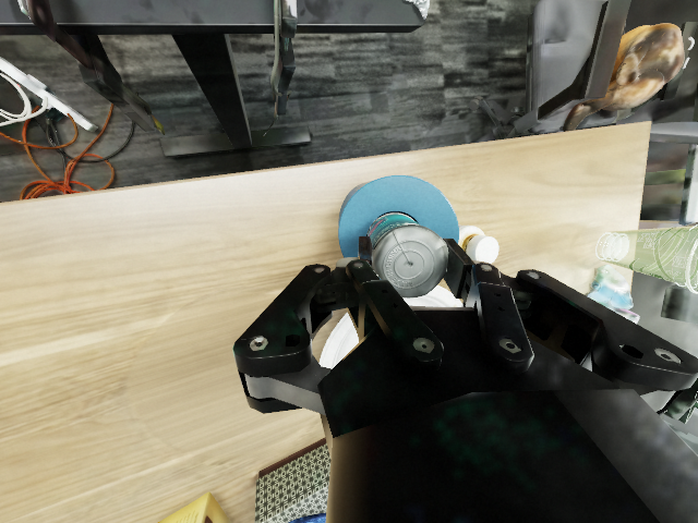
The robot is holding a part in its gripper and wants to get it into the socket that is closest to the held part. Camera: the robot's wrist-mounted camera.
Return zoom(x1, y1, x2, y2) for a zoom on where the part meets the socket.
zoom(320, 170, 450, 300)
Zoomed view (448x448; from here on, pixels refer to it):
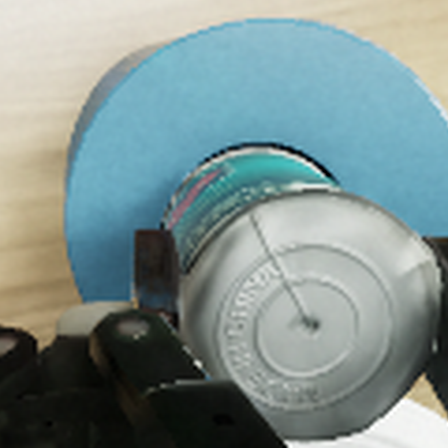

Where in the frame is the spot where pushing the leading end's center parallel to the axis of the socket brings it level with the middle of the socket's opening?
(258,231)

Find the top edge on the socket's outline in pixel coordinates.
(263,141)

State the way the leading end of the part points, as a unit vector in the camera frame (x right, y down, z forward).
[0.02, -0.30, 0.95]

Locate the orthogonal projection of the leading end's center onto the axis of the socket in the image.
(252,246)

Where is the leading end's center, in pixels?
(253,242)

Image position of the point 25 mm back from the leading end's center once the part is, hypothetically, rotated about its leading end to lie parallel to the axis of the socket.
(239,272)

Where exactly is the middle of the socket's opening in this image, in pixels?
(258,235)

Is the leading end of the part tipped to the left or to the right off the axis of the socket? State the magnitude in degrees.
14.6° left

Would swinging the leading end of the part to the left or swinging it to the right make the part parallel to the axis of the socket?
right

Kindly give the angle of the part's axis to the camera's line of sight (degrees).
15.4
